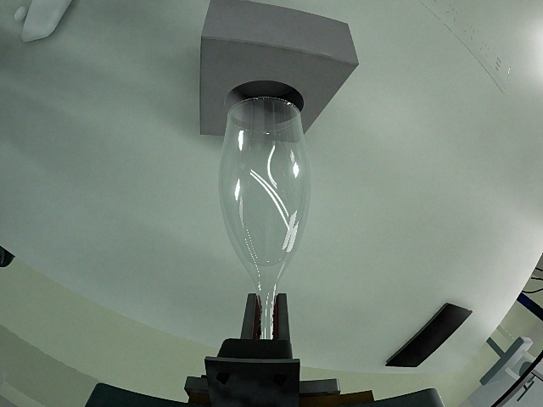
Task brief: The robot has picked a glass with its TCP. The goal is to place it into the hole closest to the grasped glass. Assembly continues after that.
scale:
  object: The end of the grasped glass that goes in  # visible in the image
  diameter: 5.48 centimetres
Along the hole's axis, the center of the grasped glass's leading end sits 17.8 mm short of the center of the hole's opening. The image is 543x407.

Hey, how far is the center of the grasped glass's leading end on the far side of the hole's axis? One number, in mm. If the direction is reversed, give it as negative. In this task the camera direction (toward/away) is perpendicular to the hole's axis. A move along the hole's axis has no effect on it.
-13

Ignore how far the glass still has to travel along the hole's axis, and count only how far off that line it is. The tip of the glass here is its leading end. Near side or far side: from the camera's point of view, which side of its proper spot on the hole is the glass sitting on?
Near side

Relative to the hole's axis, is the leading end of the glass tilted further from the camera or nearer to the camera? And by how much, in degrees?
2.7° nearer

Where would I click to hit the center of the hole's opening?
(264, 105)

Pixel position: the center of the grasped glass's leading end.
(264, 116)

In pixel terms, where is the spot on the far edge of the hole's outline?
(263, 124)

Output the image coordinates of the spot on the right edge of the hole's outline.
(303, 106)

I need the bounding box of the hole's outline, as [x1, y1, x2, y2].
[224, 80, 303, 124]

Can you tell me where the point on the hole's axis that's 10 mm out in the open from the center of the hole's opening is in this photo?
(263, 116)

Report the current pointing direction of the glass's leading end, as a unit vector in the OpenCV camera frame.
[-0.01, -0.98, 0.18]

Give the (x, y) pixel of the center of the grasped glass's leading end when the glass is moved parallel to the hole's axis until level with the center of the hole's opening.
(264, 95)

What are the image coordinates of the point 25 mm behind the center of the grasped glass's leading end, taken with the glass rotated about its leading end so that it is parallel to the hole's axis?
(263, 148)
